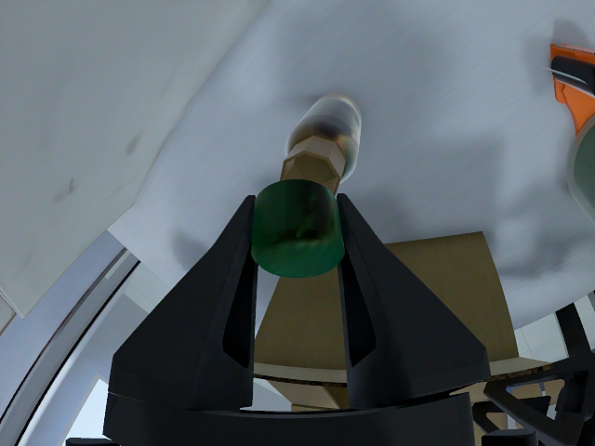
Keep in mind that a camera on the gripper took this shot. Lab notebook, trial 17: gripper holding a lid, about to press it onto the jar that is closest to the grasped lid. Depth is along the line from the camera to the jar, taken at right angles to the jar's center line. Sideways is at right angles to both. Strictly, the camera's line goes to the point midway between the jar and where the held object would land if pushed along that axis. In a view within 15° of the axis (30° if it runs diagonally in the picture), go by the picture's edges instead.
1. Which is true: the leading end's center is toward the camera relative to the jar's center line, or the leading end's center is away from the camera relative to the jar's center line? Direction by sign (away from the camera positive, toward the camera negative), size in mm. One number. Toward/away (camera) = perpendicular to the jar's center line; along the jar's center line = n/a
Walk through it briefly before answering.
Leading end at [296, 208], jar at [309, 180]
Gap along the axis ≈ 15.9 mm
Pushed straight on, it lands at [305, 187]
Its miss has a component of 8.3 px away from the camera
Scale that way ≈ 1.98 px/mm
Offset = 8.3 / 1.98 = 4.2 mm
Answer: 4.2
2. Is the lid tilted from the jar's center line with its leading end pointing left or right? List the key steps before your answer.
Leading end at [296, 208]
20 mm back along its center line: [297, 253]
If it were straight, that would be at [280, 241]
The difference has a component of 20.0 px right
At about 2.98 px/mm, that's 20.0 / 2.98 = 6.7 mm
Its rear end leans asin(6.7 / 20) = 20° that way, so its leading end points left
Answer: Left
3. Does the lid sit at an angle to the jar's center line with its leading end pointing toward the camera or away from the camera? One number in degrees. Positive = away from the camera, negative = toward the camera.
-9
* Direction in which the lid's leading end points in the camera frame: [-0.02, -0.80, 0.60]
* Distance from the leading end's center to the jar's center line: 4.2 mm
